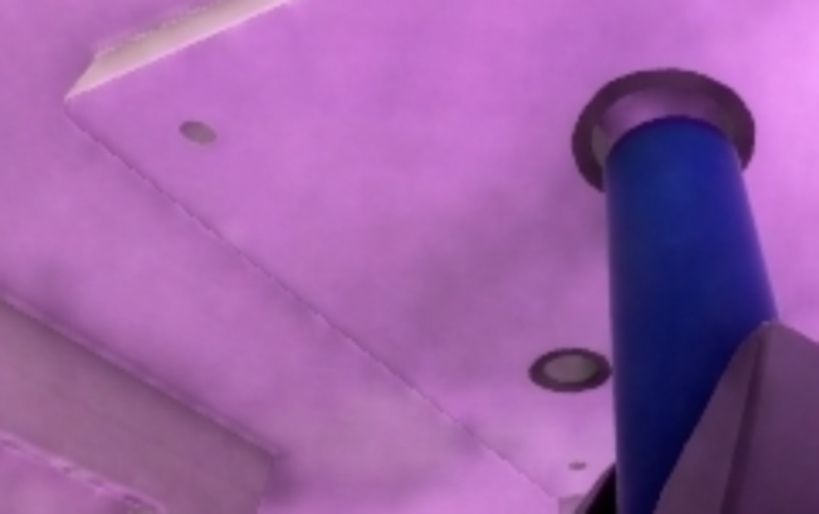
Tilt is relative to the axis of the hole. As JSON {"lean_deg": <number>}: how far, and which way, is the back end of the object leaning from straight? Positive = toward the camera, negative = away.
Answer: {"lean_deg": 4}
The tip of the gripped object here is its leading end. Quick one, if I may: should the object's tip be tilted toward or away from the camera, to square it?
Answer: Toward
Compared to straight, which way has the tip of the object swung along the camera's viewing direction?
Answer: Away from the camera
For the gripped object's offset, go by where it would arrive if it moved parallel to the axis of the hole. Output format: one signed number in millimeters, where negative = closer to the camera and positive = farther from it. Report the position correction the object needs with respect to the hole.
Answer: -1.9
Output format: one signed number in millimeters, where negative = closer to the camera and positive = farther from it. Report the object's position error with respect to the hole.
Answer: 1.9
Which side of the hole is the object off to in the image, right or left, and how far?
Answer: Right, 0.6 mm
